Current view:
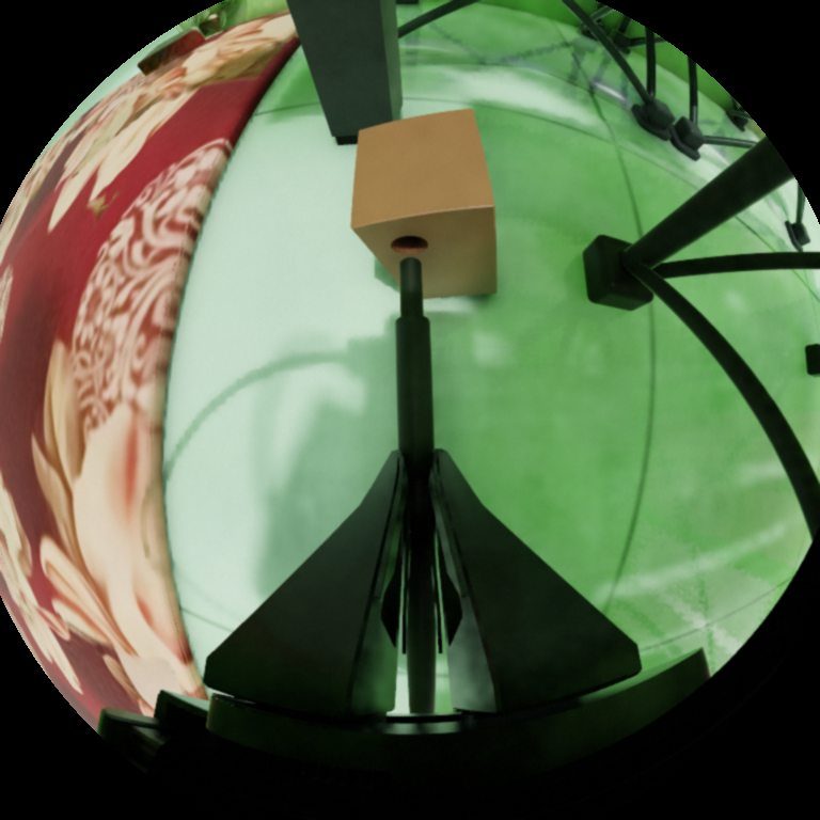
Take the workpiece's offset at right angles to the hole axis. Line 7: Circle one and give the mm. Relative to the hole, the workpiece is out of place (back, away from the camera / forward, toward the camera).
Back, away from the camera, 5 mm
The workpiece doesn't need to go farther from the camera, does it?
No, it doesn't.
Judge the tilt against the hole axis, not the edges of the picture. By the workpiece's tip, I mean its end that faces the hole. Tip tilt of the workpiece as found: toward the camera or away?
As found, the tip is tilted 2° away from the camera.
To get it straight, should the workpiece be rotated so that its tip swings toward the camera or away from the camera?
Toward the camera
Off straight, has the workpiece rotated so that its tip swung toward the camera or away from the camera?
Away from the camera
